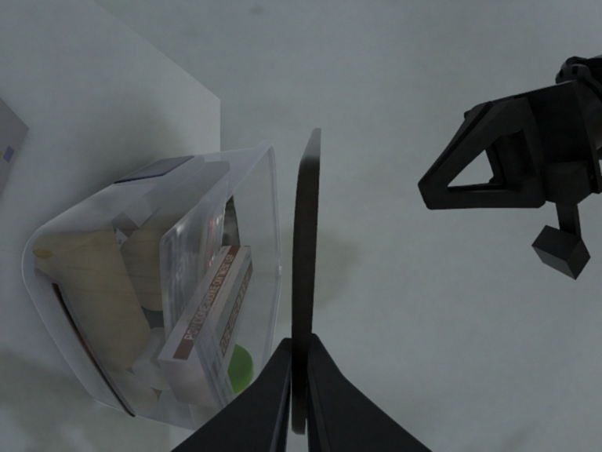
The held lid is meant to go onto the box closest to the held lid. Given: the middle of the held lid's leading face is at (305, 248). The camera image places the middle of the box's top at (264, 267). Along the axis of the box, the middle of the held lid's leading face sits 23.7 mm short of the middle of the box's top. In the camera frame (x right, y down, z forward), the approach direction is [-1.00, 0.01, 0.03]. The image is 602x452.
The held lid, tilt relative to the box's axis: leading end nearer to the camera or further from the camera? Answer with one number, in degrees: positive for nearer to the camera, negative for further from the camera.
-1
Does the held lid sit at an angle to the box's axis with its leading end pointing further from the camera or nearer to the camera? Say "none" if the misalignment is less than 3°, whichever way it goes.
none
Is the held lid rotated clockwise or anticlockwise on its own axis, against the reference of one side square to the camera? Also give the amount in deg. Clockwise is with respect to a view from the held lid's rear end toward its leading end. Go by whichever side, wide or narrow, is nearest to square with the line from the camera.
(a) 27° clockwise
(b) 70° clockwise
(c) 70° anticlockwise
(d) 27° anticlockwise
d
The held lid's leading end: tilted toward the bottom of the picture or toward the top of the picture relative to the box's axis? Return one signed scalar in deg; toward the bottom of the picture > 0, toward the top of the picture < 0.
-4
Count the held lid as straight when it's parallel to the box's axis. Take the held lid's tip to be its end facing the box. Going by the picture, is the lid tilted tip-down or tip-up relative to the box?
tip-up
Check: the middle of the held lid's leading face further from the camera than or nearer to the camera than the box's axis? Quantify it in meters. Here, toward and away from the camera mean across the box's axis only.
Unclear from this view: somewhere between 0.0040 m nearer and 0.0110 m further. A closer look or another angle would help.
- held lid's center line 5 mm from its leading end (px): (314, 249)
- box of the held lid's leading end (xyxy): [290, 126, 313, 451]
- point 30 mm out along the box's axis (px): (316, 267)
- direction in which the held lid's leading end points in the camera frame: [-1.00, -0.05, 0.05]
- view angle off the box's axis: 81°
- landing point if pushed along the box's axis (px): (266, 248)
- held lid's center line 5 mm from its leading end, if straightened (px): (314, 248)
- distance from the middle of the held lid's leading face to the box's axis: 0.0124 m
